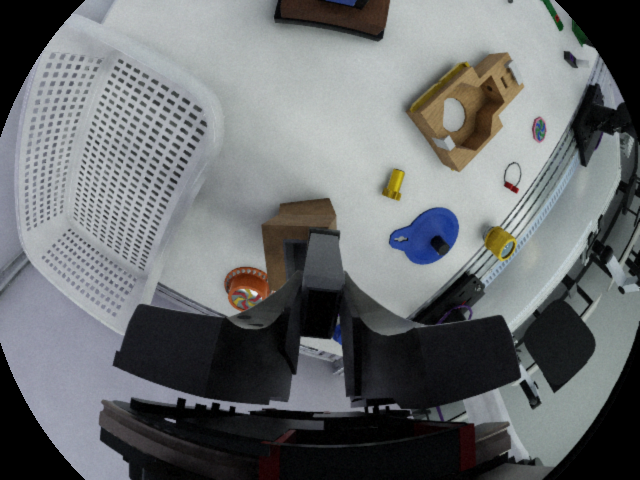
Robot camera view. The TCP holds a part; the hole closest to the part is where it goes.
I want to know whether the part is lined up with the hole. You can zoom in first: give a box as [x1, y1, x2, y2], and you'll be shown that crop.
[210, 190, 390, 370]
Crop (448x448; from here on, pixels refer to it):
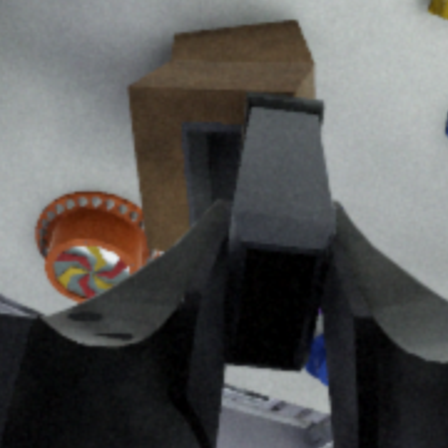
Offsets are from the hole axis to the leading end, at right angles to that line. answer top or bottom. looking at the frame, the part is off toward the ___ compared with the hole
top
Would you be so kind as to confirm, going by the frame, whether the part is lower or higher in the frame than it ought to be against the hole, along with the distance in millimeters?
Higher, 21.3 mm
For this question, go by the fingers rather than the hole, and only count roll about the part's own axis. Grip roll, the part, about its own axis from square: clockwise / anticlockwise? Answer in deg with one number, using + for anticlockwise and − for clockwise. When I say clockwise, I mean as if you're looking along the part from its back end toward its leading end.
-7
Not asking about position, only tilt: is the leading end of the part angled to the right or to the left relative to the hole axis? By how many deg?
12° left
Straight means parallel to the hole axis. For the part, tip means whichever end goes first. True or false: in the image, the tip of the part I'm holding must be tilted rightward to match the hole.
True
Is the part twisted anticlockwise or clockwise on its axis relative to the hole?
clockwise
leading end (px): (277, 153)
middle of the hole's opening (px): (228, 188)
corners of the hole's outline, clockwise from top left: (186, 130), (264, 134), (268, 244), (196, 237)
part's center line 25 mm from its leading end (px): (276, 184)
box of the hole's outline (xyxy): [186, 130, 268, 244]
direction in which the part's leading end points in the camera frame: [0.02, -0.32, 0.95]
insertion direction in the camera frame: [0.22, -0.33, 0.92]
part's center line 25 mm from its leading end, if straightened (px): (260, 184)
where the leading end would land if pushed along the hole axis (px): (284, 141)
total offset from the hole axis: 30.4 mm
